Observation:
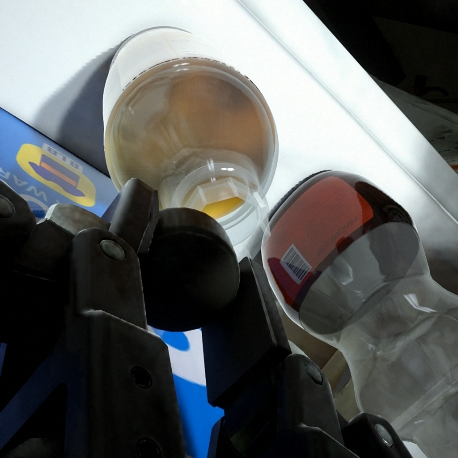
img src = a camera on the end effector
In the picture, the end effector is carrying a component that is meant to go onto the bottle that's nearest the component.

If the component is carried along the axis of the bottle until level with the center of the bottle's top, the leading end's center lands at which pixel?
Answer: (175, 252)
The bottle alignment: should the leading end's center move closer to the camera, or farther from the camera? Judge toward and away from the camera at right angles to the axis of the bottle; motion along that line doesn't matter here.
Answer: Closer
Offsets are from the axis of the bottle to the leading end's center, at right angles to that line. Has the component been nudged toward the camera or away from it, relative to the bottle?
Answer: Away from it
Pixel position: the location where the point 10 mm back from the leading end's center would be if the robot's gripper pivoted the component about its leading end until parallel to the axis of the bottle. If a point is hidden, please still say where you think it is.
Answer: (182, 281)
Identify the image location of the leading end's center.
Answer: (177, 260)
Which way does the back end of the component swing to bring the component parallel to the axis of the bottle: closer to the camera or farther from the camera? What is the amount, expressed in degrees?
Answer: 7° farther
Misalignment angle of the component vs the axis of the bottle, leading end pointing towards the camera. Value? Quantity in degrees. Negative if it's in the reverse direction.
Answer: -7
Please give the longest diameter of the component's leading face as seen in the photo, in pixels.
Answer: 114
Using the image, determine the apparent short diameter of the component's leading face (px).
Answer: 101
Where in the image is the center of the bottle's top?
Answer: (228, 232)
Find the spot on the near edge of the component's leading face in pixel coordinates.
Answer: (160, 209)
